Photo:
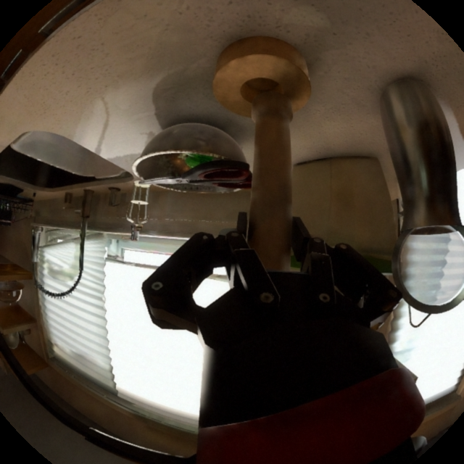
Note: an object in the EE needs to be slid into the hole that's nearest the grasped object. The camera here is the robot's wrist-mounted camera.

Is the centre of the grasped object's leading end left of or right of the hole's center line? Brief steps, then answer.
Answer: Leading end at (271, 103), hole at (261, 92)
Gap along the axis ≈ 5.7 mm
Pushed straight in, it lands at (271, 99)
Its miss has a component of 9.7 px right
Scale that way ≈ 0.99 px/mm
Offset = 9.7 / 0.99 = 9.8 mm
Final answer: right

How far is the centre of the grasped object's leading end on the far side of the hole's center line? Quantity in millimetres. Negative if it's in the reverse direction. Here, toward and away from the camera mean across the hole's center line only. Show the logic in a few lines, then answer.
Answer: Leading end at (271, 103), hole at (261, 92)
Gap along the axis ≈ 5.7 mm
Pushed straight in, it lands at (271, 99)
Its miss has a component of 7.0 px away from the camera
Scale that way ≈ 0.63 px/mm
Offset = 7.0 / 0.63 = 11.1 mm
Final answer: 11.1

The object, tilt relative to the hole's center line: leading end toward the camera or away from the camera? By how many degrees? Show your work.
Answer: If it were straight, the object would be seen about 49° from end-on
It's seen about 49° from end-on
Its rear end leans 49 - 49 = 0°
Final answer: 0°

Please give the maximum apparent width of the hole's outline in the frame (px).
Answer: 44

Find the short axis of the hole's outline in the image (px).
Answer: 27

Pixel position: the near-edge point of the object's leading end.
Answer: (272, 90)

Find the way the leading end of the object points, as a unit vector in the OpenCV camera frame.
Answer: [0.07, -1.00, 0.07]

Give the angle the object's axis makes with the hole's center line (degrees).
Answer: 0
